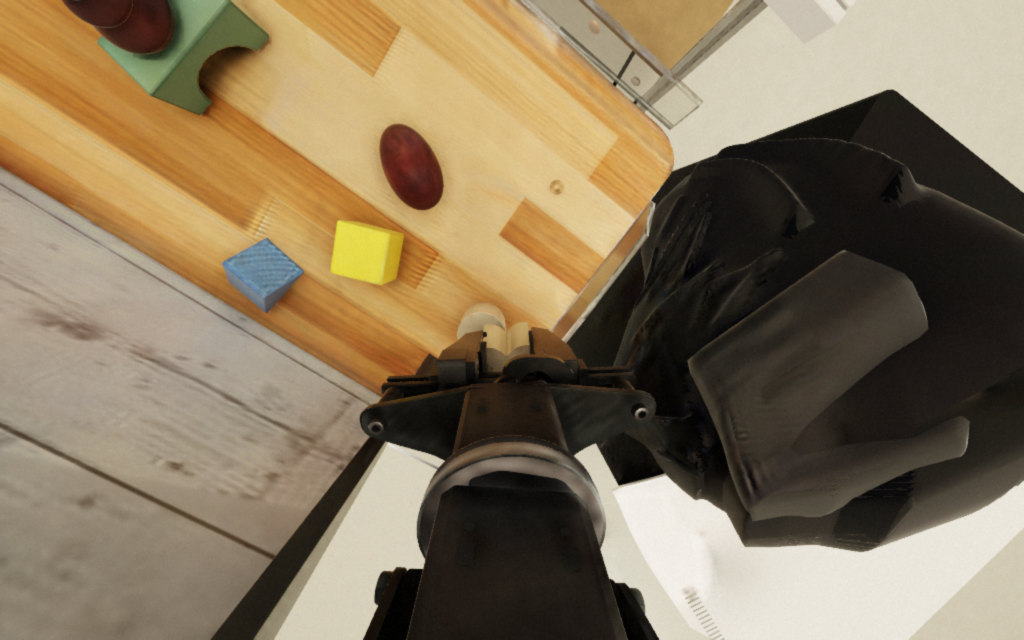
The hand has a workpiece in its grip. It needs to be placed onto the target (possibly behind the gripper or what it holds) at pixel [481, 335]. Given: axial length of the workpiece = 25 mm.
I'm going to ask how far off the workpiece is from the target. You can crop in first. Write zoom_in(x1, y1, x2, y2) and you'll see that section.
zoom_in(400, 240, 560, 400)
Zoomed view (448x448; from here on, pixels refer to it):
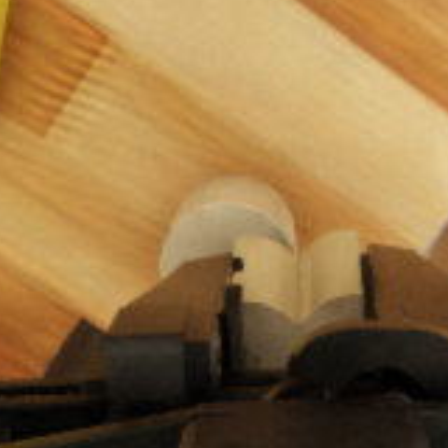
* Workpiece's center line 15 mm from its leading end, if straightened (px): [301, 313]
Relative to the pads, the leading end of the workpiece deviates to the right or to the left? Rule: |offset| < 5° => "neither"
neither
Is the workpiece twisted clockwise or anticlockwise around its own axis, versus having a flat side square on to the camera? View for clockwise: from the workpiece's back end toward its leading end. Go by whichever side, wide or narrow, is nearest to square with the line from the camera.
Anticlockwise
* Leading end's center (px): [299, 287]
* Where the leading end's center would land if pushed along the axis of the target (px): [298, 268]
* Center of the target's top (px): [228, 268]
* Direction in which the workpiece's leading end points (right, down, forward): [-0.03, -0.42, 0.91]
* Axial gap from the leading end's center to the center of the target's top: 14 mm
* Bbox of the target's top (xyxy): [159, 202, 296, 332]
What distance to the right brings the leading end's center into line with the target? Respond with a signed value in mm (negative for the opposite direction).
-15
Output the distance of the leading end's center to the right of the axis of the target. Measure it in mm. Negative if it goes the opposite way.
+15
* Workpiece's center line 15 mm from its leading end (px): [301, 327]
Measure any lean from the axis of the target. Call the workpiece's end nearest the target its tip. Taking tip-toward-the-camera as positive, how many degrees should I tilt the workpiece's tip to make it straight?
-11 degrees
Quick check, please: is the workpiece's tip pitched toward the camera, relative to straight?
Yes
